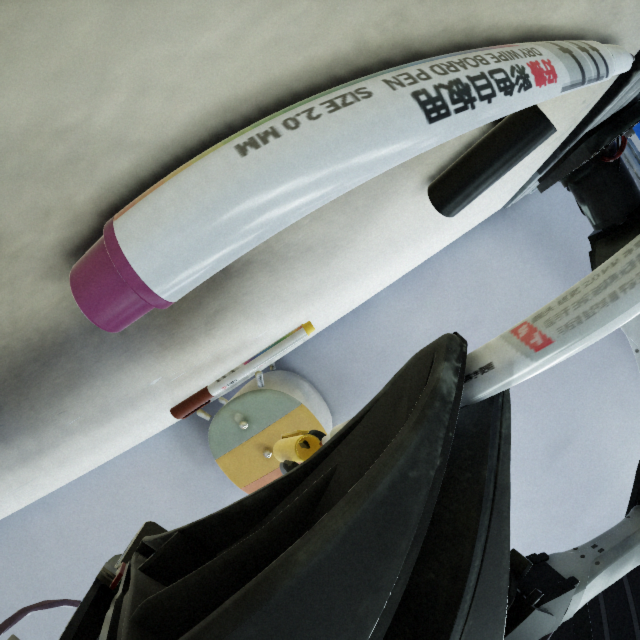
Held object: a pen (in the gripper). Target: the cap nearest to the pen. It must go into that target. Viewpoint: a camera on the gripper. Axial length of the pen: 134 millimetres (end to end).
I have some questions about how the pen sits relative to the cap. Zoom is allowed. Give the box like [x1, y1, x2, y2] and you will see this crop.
[270, 380, 370, 480]
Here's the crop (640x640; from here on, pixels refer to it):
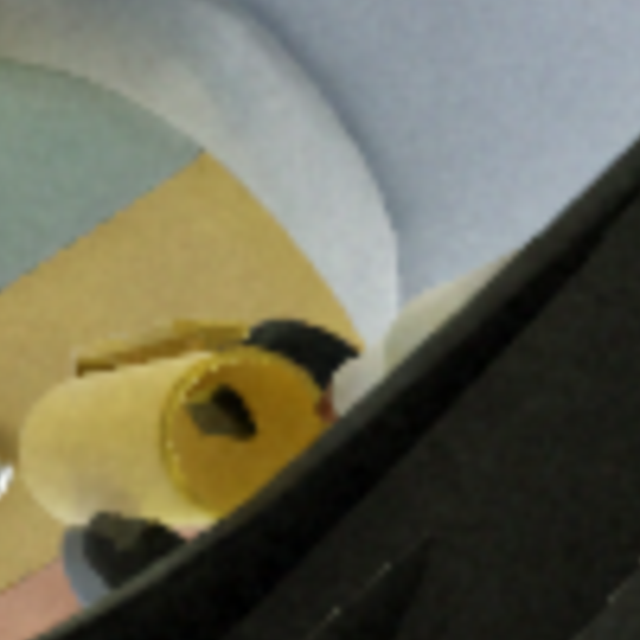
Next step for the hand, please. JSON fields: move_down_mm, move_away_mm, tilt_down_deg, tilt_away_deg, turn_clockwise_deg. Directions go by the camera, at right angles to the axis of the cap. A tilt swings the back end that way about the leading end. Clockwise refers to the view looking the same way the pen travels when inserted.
{"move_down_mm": 0.9, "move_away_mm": -2.6, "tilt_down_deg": 6, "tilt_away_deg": -12, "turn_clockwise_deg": 0}
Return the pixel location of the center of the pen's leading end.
(323, 411)
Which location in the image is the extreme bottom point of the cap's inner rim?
(259, 512)
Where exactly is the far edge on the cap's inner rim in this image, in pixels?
(322, 425)
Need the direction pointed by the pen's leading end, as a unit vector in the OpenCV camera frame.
[-0.49, 0.49, 0.72]
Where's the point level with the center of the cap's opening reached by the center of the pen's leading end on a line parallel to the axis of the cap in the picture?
(287, 416)
